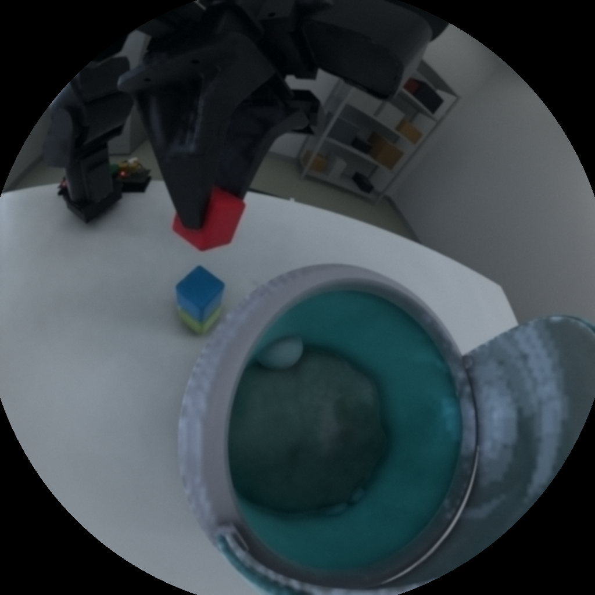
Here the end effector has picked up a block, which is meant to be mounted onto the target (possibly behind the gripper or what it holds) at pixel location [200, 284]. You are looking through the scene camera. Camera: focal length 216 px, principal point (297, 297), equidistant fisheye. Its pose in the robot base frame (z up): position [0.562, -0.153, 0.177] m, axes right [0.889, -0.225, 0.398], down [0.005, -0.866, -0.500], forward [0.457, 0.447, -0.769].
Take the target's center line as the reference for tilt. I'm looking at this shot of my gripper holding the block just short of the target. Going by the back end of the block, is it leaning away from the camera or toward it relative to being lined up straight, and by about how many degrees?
Away from the camera, 20°

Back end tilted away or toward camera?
away

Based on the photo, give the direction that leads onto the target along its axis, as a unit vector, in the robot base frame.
[0.00, 0.00, -1.00]

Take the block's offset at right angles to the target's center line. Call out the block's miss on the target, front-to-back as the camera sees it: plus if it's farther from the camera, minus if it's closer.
+4 mm

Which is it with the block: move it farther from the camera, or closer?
Move it closer to the camera, 4 mm.

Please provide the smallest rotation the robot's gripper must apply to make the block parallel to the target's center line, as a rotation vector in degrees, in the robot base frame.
[19, -11, 0]

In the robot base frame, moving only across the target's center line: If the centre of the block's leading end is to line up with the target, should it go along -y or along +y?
-y

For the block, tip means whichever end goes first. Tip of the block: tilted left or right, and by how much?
Left by 10°

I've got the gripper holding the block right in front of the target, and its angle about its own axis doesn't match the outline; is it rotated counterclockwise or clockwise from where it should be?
It's rotated 6° clockwise from where it should be.

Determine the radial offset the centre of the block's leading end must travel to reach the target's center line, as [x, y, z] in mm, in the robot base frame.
[1.9, -4.6, 0.0]
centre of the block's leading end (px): (200, 237)
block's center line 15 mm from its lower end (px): (208, 212)
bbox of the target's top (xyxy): [174, 263, 225, 307]
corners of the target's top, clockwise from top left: (174, 285), (199, 263), (225, 283), (202, 307)
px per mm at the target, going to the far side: 1.3
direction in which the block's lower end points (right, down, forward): [-0.46, 0.74, 0.49]
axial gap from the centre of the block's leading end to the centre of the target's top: 38 mm
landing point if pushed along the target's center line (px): (197, 278)
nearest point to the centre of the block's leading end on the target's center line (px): (203, 244)
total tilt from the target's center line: 22°
